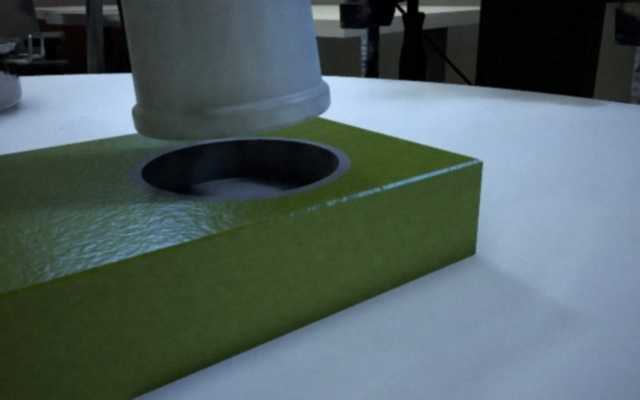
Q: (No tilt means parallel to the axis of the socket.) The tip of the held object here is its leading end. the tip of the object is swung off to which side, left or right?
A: right

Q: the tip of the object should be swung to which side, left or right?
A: left

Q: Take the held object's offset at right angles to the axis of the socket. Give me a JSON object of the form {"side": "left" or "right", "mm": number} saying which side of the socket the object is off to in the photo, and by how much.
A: {"side": "left", "mm": 1}
